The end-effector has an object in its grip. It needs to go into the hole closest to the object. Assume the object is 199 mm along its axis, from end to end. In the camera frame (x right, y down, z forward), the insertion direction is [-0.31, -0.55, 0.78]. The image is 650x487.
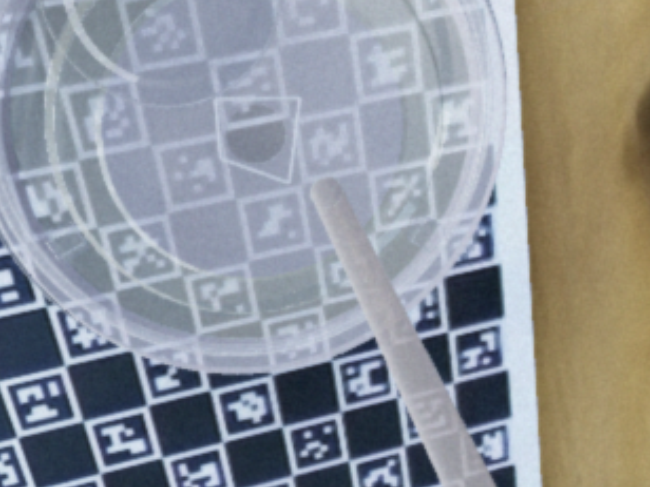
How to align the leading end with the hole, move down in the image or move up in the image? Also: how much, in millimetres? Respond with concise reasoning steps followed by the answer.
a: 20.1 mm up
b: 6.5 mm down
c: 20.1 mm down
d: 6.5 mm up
Leading end at (326, 192), hole at (265, 136)
Gap along the axis ≈ 14.6 mm
Pushed straight in, it lands at (309, 165)
Its miss has a component of 33.9 px down in the image
Scale that way ≈ 5.22 px/mm
Offset = 33.9 / 5.22 = 6.5 mm
=> d
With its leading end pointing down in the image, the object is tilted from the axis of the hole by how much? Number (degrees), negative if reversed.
-1
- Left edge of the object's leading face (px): (310, 193)
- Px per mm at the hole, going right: 5.4
